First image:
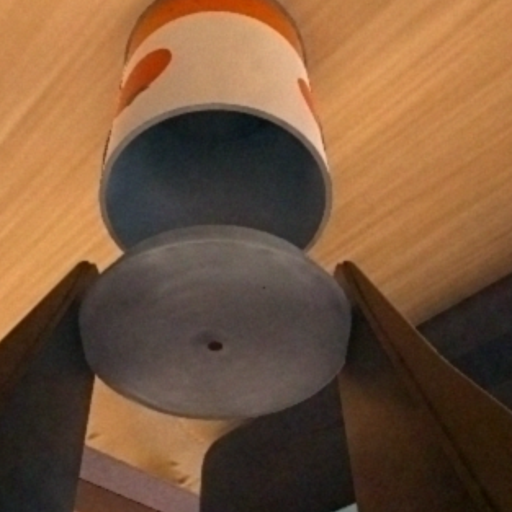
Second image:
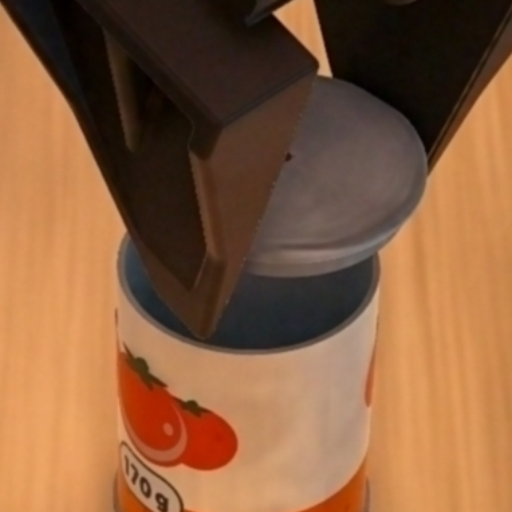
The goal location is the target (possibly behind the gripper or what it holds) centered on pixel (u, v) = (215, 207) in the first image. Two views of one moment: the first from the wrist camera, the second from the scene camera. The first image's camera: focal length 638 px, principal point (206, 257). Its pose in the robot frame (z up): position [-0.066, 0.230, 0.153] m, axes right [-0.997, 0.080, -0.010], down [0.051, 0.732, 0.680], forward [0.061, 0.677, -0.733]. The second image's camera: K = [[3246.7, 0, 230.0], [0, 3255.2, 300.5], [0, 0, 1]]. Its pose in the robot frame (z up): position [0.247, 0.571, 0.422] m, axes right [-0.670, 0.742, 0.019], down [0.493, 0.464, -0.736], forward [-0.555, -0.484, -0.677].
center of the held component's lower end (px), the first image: (215, 313)
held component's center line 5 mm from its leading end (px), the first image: (214, 335)
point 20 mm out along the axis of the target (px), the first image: (215, 280)
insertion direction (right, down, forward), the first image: [0.01, -0.68, 0.73]
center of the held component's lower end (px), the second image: (283, 193)
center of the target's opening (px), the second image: (248, 264)
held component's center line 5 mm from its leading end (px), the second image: (284, 169)
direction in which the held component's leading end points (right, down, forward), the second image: [-0.01, 0.73, 0.68]
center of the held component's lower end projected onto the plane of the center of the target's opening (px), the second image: (279, 286)
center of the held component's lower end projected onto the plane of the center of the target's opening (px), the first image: (215, 236)
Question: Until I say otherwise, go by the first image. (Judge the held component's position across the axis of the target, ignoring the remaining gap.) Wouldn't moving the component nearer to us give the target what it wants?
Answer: Yes
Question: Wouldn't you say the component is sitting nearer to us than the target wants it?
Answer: No
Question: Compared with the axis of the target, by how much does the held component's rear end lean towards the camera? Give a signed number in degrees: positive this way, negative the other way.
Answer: 0
